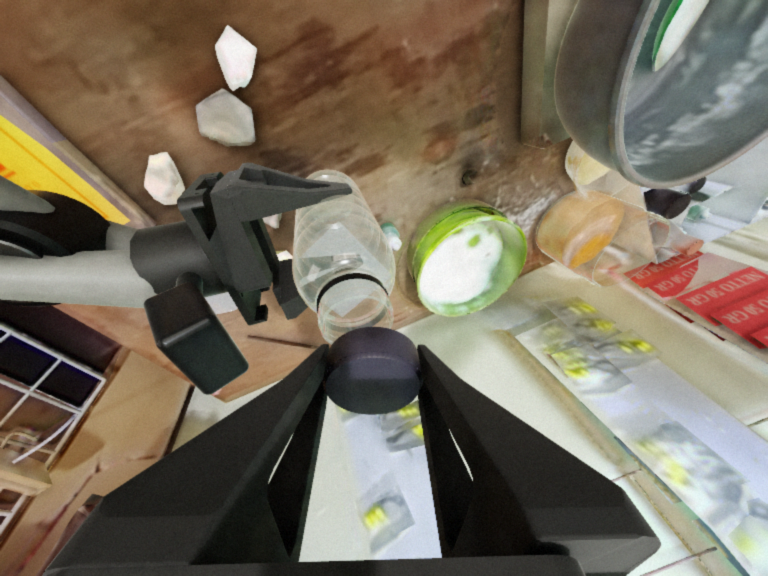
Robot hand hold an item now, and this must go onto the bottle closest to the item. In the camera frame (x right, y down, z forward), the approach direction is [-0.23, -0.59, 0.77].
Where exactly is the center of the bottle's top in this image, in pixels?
(358, 324)

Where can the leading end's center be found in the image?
(373, 360)

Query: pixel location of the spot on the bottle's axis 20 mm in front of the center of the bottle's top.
(365, 356)

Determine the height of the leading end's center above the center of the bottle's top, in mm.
22.6

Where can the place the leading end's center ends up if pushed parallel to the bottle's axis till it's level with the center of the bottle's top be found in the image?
(364, 323)

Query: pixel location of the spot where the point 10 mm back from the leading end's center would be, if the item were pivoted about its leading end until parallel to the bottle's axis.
(378, 380)

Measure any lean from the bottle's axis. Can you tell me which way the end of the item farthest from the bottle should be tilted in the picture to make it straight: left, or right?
Right

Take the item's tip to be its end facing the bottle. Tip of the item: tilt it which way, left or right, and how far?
11° to the left

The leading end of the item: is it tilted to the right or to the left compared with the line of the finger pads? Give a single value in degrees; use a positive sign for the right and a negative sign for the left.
0

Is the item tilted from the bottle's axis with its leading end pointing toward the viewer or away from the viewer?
away

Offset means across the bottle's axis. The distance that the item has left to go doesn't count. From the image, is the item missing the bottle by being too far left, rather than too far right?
No

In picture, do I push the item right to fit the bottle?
No
